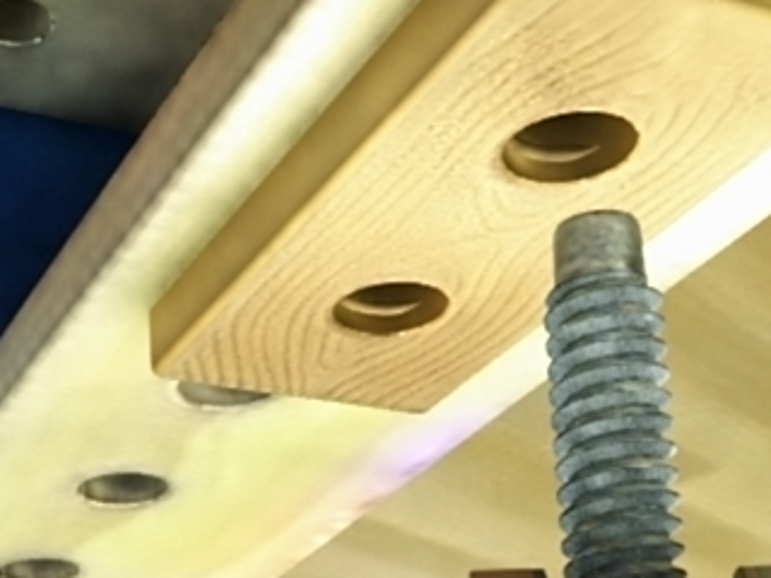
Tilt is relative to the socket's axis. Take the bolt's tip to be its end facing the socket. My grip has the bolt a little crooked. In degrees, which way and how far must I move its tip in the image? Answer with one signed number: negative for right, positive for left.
2°

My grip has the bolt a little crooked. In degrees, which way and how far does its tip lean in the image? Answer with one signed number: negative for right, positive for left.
-2°

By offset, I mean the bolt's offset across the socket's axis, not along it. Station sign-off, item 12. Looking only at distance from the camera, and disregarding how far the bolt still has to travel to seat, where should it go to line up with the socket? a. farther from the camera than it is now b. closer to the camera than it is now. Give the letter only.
a

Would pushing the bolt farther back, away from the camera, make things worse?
No

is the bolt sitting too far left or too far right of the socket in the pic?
too far right

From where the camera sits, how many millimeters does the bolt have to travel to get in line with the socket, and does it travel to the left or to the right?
2 mm, to the left

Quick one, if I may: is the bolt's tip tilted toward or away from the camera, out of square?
Toward

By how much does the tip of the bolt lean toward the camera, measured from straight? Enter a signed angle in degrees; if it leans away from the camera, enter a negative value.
4°

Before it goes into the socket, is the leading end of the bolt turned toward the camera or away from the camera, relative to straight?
toward
